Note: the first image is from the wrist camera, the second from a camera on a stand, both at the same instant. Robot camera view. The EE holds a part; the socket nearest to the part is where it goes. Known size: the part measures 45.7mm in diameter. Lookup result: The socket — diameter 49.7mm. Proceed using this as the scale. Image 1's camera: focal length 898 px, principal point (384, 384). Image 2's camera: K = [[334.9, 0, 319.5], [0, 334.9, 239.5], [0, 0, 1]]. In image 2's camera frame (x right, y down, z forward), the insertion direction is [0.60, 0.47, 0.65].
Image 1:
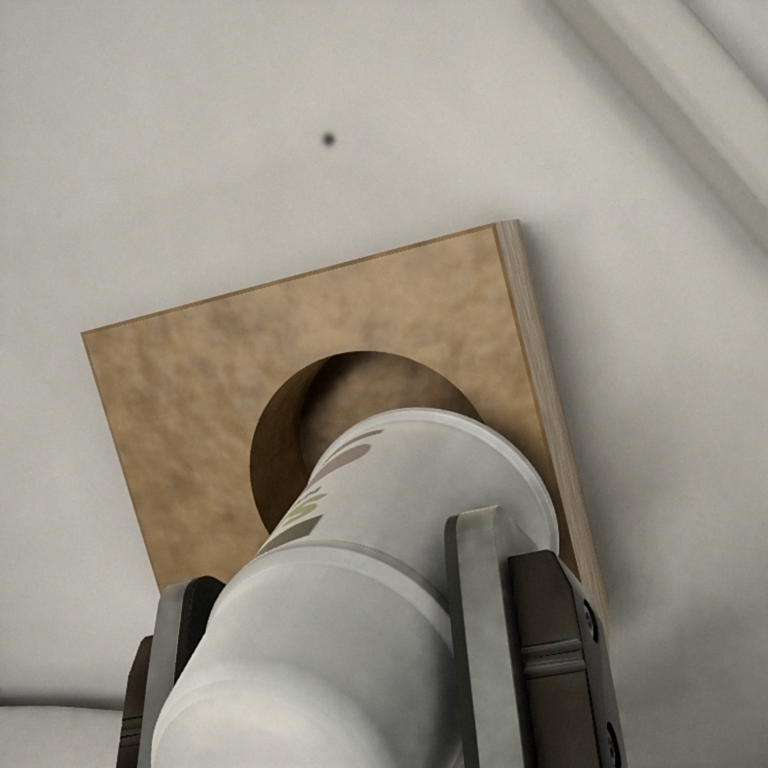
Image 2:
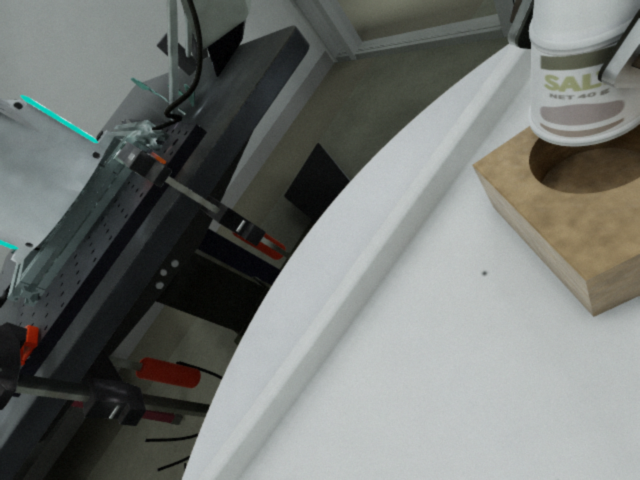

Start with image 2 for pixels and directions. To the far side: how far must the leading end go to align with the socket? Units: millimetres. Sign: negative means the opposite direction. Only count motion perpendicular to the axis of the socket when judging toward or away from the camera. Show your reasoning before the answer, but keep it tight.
Image 2: leading end at (586, 106), socket at (590, 148)
Image 1: leading end at (428, 531), socket at (370, 478)
Let g be the gap along the axis, d the offset away from image 2's camera, and s the offset to the right in image 2
s ≈ 0.4 mm
In image 2 it looks 19.3 mm out along the axis: 0.64 g + 0.77 d = 19.3
In image 1 it looks 13.7 mm across the axis (right is positive): 0.93 d + 0.36 s = 13.7
Solving: g = 12.6 mm, d = 14.6 mm
Final answer: -14.6
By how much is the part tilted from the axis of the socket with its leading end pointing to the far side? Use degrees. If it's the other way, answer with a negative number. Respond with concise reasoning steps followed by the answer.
If it were straight, the part would be seen about 45° from end-on
It's seen about 43° from end-on
Its rear end leans 45 - 43 = 2° to the near side, so its leading end points to the far side
Final answer: 2
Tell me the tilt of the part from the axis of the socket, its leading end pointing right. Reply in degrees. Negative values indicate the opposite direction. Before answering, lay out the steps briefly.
Leading end at (586, 106)
50 mm back along its center line: (589, 4)
If it were straight, that would be at (575, 6)
The difference has a component of 15.4 px right
At about 3.84 px/mm, that's 15.4 / 3.84 = 4.0 mm
Its rear end leans asin(4.0 / 50) = 5° that way, so its leading end points left
Final answer: -5
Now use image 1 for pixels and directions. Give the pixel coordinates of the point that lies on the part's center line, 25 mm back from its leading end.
(387, 597)
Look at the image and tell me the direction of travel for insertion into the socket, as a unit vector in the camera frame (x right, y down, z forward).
[0.24, -0.19, 0.95]
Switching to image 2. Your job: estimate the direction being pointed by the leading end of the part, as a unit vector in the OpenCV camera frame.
[0.55, 0.44, 0.71]
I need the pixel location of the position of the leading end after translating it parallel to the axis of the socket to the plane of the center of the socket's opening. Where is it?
(589, 125)
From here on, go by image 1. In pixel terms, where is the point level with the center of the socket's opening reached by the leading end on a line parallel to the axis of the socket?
(440, 508)
